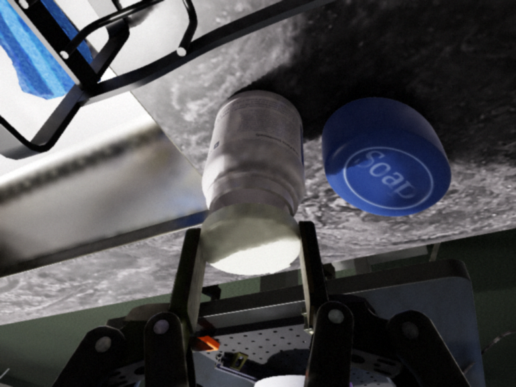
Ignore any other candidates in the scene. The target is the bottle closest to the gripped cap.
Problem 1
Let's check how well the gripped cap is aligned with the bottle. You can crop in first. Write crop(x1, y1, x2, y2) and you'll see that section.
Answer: crop(150, 150, 290, 290)
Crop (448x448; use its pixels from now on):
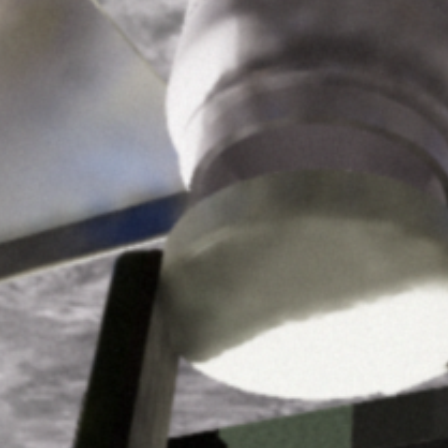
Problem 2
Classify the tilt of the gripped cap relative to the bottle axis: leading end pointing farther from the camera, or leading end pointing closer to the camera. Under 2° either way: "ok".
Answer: ok
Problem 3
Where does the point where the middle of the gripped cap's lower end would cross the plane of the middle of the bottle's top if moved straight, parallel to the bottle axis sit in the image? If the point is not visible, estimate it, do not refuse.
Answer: x=323, y=228
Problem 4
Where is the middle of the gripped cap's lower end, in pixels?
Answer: x=319, y=271
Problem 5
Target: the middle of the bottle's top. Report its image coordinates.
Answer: x=323, y=208
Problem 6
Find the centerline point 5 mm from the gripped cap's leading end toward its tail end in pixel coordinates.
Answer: x=320, y=302
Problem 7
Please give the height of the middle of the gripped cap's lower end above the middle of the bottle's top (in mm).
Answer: 7.4
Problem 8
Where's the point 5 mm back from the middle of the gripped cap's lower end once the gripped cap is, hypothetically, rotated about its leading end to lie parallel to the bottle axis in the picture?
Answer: x=317, y=302
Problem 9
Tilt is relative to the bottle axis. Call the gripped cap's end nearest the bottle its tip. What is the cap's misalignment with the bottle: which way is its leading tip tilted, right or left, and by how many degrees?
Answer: Left, 5 degrees
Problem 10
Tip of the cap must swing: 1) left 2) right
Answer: 2
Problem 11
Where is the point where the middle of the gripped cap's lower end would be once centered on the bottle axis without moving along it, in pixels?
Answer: x=318, y=251
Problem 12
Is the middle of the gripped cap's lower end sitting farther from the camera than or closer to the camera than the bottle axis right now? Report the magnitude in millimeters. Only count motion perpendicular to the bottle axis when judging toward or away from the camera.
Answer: 4.5 mm farther
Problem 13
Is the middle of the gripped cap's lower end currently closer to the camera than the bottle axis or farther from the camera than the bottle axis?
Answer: farther
